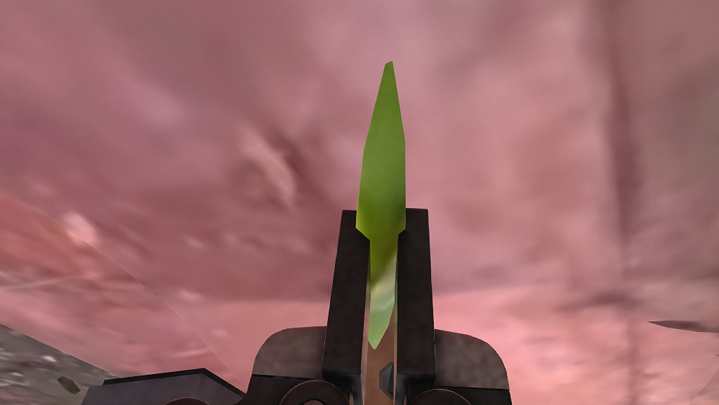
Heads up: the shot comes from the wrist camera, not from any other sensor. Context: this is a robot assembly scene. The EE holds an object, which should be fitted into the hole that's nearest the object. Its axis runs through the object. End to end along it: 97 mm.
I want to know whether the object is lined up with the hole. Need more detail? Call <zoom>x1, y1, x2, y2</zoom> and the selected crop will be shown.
<zoom>260, 245, 420, 405</zoom>
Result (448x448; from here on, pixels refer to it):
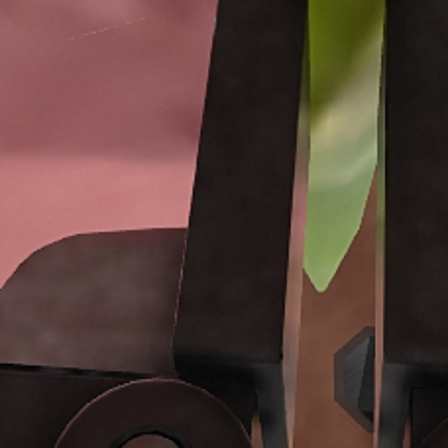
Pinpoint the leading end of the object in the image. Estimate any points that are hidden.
(320, 288)
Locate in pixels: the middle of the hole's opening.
(386, 379)
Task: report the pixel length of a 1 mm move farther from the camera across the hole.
7.5
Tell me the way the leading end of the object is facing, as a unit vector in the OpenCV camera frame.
[0.00, 0.69, 0.72]
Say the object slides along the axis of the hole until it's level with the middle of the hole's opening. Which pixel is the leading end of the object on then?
(309, 397)
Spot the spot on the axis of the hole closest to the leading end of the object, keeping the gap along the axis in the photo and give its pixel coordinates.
(410, 268)
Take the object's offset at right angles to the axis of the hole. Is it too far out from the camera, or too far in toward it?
Too far in toward the camera, 4 mm.
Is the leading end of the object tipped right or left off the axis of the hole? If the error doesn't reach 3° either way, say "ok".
ok
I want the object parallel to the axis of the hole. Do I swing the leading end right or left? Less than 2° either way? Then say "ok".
ok
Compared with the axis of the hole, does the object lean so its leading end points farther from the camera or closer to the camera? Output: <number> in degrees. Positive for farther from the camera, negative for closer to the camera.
-1.5
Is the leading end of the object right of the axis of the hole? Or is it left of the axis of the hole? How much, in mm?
left, 10 mm
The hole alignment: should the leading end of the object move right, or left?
right
